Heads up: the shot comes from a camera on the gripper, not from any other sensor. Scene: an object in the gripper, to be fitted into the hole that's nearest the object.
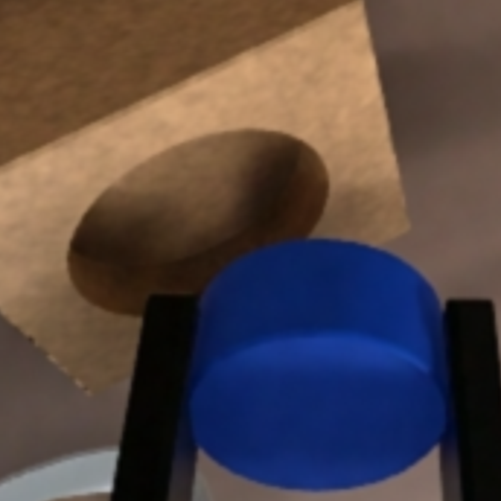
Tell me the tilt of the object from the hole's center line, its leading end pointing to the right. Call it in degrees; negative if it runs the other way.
23
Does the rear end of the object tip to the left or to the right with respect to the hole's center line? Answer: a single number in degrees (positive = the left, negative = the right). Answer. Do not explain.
23
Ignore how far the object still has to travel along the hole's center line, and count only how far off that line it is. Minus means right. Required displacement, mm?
8.5 mm
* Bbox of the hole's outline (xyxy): [67, 129, 329, 316]
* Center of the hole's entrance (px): (206, 229)
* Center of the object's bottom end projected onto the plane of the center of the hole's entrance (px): (289, 268)
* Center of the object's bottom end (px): (320, 327)
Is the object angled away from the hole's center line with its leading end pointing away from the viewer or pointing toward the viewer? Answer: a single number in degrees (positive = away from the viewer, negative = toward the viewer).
16
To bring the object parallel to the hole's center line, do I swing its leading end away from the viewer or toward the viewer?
Toward
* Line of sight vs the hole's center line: 54°
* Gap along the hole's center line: 12.1 mm
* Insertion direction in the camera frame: [-0.46, -0.68, 0.57]
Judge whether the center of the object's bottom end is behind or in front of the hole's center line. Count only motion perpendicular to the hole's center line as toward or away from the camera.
Behind
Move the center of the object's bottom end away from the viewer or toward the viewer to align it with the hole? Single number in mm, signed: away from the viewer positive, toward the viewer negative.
-19.9
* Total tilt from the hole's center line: 28°
